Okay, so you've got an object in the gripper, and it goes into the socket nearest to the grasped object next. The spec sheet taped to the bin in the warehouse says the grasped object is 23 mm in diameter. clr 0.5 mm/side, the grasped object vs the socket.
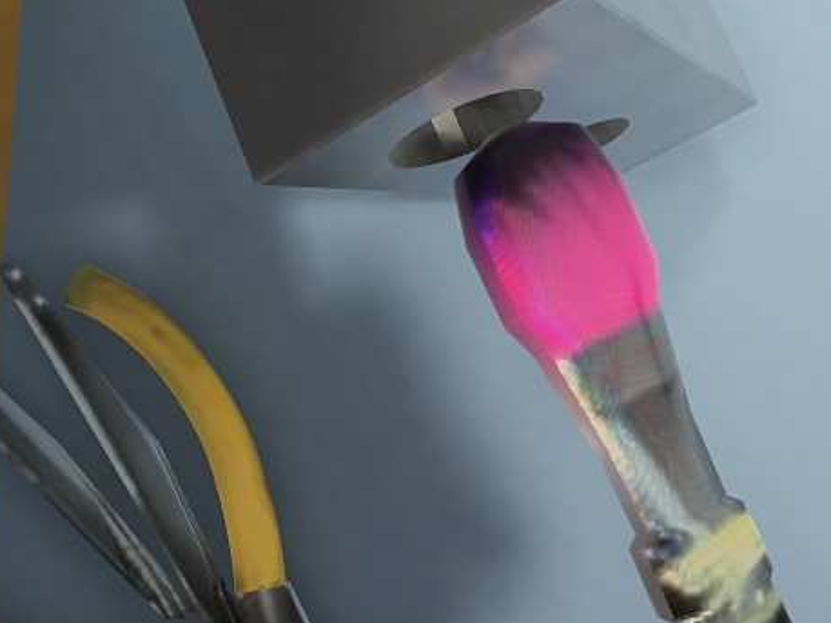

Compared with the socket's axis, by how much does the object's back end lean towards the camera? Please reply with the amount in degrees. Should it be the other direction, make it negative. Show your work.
Leading end at (508, 135)
50 mm back along its center line: (665, 478)
If it were straight, that would be at (660, 478)
The difference has a component of 2.3 px closer to the camera
At about 1.15 px/mm, that's 2.3 / 1.15 = 2.0 mm
Its back end leans asin(2.0 / 50) = 2° that way, so its leading end points farther from the camera
Answer: 2

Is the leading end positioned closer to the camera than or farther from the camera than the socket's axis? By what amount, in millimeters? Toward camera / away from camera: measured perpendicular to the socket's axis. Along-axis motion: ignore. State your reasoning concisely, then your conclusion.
Leading end at (508, 135), socket at (467, 130)
Gap along the axis ≈ 4.4 mm
Pushed straight in, it lands at (496, 106)
Its miss has a component of 10.1 px closer to the camera
Scale that way ≈ 2.04 px/mm
Offset = 10.1 / 2.04 = 5.0 mm
Answer: Closer, 5.0 mm

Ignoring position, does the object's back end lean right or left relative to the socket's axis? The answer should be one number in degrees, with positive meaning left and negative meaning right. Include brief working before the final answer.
Leading end at (508, 135)
50 mm back along its center line: (665, 478)
If it were straight, that would be at (660, 478)
The difference has a component of 4.2 px right
At about 7.78 px/mm, that's 4.2 / 7.78 = 0.5 mm
Its back end leans asin(0.5 / 50) = 1° that way, so its leading end points left
Answer: -1

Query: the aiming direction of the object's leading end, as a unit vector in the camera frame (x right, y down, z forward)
[-0.40, -0.89, 0.20]

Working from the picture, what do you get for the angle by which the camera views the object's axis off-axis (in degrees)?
73°
